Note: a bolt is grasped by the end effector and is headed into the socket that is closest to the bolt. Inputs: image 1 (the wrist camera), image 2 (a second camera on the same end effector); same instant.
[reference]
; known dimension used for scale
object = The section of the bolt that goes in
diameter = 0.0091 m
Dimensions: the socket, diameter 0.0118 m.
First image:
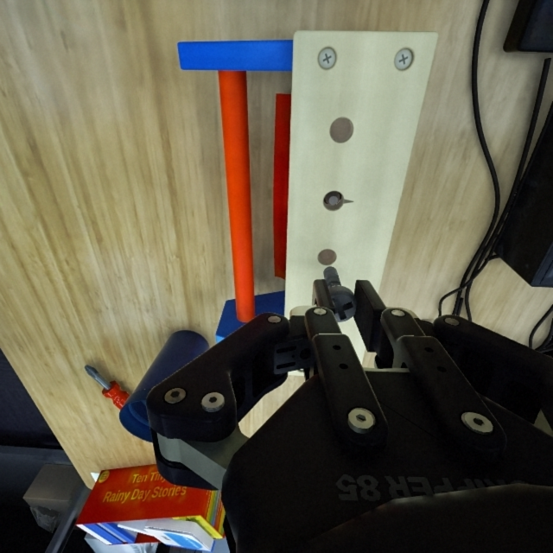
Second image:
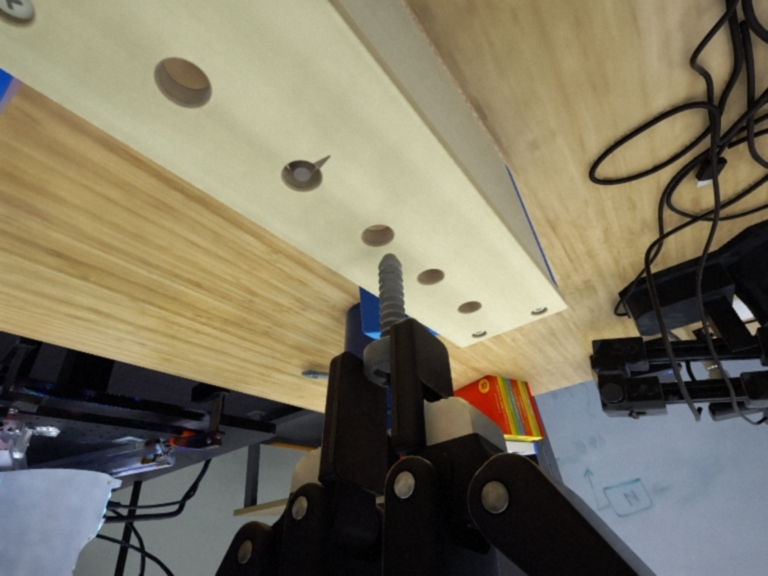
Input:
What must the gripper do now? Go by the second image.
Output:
Tilt the bolt's tail end 4.0° right and 6.6° to the far side, pivoting on its leading end. Move the bolt 3.4 mm left and 3.0 mm to the near side. Then push it straight in.
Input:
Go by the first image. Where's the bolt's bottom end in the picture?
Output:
(329, 269)
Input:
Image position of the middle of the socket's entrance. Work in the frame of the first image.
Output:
(327, 257)
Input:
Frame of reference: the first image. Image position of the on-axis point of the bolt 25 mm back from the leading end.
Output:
(333, 287)
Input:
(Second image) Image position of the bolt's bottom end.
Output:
(389, 258)
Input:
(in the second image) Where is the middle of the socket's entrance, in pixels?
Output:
(378, 236)
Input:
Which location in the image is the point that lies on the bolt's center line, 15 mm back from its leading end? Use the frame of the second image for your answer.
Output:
(391, 288)
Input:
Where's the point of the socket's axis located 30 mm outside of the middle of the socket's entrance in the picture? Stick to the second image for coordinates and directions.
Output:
(386, 300)
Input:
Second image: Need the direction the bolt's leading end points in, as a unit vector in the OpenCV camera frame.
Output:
[-0.03, -0.77, 0.64]
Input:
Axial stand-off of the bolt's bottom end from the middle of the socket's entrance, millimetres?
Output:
9.4 mm
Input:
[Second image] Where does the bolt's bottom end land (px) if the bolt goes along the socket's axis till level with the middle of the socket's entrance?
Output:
(387, 239)
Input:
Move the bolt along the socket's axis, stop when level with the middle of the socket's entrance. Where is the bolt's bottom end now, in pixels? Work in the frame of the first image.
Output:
(328, 262)
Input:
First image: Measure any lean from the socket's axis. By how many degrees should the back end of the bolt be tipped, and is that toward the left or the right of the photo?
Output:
1.9°, toward the left.
